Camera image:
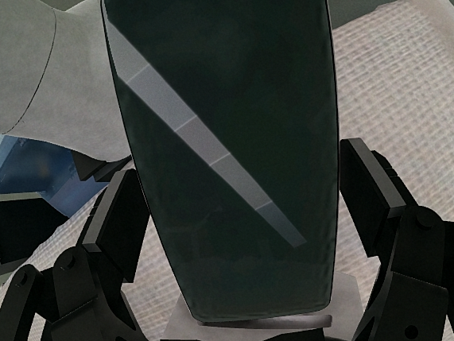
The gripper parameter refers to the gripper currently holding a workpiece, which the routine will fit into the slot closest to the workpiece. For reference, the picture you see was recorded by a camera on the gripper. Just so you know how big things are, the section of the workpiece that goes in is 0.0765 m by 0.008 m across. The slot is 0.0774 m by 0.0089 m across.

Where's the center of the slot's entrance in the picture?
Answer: [262, 322]

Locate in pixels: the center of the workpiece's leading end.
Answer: [261, 315]

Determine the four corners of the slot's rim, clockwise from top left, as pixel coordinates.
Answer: [199, 313], [332, 314], [333, 327], [195, 325]

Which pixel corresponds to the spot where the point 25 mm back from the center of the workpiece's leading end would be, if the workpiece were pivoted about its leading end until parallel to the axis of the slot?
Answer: [255, 285]

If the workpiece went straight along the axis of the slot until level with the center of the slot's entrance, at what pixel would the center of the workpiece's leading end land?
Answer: [262, 318]

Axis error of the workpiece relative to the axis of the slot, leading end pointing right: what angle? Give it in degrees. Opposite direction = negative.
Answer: -1

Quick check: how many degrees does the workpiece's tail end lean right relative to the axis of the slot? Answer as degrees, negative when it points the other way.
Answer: 1

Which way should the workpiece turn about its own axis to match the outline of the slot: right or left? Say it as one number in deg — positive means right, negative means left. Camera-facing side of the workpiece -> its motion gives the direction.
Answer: -9

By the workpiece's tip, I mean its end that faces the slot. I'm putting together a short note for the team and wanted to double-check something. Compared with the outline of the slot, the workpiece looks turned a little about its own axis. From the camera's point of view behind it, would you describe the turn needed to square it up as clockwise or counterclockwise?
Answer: Clockwise

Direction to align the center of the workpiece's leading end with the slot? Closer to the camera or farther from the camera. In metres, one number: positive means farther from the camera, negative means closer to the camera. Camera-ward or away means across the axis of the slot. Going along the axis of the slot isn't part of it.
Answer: -0.0029

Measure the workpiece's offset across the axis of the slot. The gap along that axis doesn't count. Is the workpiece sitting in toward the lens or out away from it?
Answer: out

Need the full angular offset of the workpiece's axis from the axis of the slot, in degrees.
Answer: 1
